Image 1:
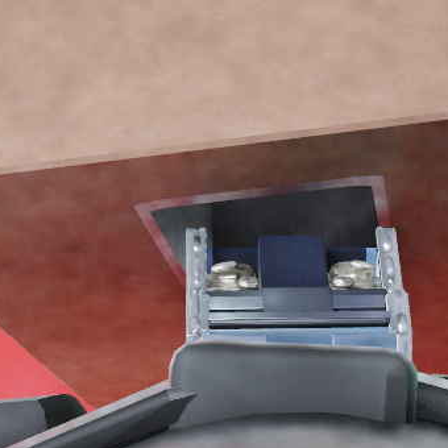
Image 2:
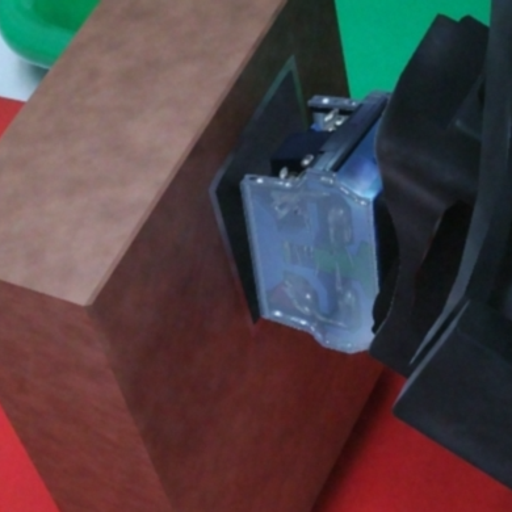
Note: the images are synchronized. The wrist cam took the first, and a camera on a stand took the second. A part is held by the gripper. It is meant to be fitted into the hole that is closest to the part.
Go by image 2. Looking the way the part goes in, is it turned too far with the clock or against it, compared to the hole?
With it
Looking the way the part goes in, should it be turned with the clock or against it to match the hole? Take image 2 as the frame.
Against it
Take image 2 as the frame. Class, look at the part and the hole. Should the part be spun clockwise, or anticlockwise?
anticlockwise
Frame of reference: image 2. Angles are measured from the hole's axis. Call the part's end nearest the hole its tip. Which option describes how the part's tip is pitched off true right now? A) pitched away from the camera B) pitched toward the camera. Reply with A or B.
A
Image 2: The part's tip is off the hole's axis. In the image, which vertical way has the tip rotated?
Down
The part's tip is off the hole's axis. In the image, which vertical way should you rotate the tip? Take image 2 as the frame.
Up
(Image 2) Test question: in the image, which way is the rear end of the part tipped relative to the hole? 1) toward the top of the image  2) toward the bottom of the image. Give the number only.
1
